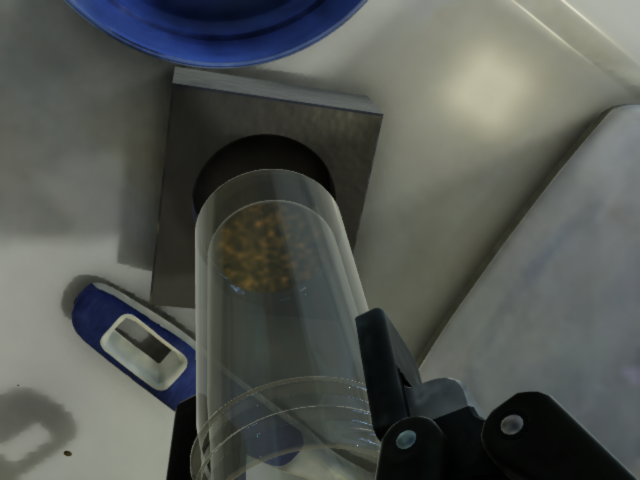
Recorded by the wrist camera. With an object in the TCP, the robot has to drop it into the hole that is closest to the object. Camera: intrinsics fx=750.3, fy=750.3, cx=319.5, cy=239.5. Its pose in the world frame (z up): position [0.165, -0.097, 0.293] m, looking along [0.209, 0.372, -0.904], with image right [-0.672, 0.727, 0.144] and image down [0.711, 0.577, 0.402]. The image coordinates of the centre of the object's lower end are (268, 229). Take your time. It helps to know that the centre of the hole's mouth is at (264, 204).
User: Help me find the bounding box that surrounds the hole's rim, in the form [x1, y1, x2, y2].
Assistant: [192, 134, 335, 268]

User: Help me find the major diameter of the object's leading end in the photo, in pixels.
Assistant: 144 px

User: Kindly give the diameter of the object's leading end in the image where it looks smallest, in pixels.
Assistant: 118 px

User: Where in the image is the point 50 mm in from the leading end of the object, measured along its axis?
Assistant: (285, 338)

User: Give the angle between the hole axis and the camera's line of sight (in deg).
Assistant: 22 degrees

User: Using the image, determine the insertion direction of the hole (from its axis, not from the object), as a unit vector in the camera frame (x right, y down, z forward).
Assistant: [-0.14, -0.40, 0.90]

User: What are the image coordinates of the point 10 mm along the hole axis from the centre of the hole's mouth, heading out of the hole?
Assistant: (267, 215)

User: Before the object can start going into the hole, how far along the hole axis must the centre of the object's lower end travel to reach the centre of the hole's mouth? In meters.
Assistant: 0.0152 m

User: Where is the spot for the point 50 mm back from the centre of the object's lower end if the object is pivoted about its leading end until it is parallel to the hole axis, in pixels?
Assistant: (285, 307)

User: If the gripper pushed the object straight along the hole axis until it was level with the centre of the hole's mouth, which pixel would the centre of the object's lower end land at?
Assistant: (265, 211)

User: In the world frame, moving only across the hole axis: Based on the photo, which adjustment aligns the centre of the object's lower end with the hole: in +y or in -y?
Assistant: -y

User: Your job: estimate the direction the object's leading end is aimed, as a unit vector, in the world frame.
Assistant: [-0.15, -0.13, -0.98]

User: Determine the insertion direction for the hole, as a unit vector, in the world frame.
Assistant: [0.00, 0.00, -1.00]

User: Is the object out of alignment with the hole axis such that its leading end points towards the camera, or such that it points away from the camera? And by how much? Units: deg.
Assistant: towards, 11 degrees

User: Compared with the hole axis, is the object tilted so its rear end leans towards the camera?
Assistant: no

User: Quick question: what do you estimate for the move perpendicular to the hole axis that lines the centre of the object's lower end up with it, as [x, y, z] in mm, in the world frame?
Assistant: [-1.8, -1.7, 0.0]

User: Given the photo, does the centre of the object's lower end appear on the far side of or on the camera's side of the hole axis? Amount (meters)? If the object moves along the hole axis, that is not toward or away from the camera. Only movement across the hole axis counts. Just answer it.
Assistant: far side, 0.0025 m

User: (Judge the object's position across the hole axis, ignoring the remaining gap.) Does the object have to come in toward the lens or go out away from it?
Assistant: in
